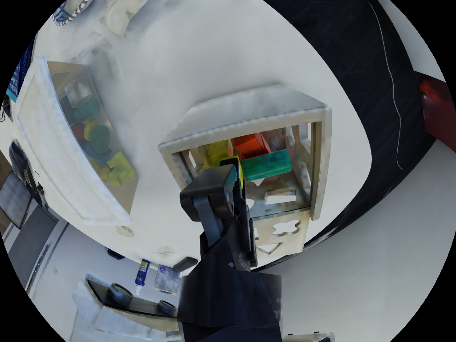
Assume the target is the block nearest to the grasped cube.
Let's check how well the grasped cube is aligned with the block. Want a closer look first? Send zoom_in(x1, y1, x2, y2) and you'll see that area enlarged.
zoom_in(180, 90, 280, 190)
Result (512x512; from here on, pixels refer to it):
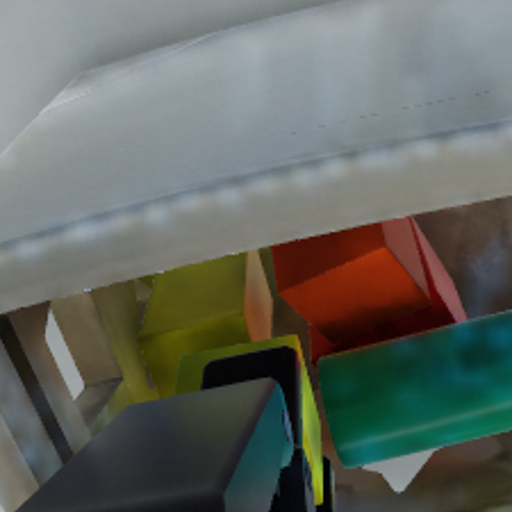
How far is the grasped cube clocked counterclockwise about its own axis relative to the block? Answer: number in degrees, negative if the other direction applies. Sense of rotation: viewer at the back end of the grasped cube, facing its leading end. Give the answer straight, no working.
-2
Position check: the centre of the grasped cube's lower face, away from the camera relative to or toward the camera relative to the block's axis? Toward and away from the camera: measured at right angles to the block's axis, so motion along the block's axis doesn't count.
toward
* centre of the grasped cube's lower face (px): (252, 390)
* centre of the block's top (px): (204, 373)
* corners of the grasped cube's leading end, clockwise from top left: (179, 354), (297, 332), (320, 424), (212, 442)
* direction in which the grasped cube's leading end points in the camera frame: [0.04, -0.64, 0.77]
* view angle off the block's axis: 34°
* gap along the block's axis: 10.4 mm
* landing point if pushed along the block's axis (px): (253, 367)
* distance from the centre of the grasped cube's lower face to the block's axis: 13.2 mm
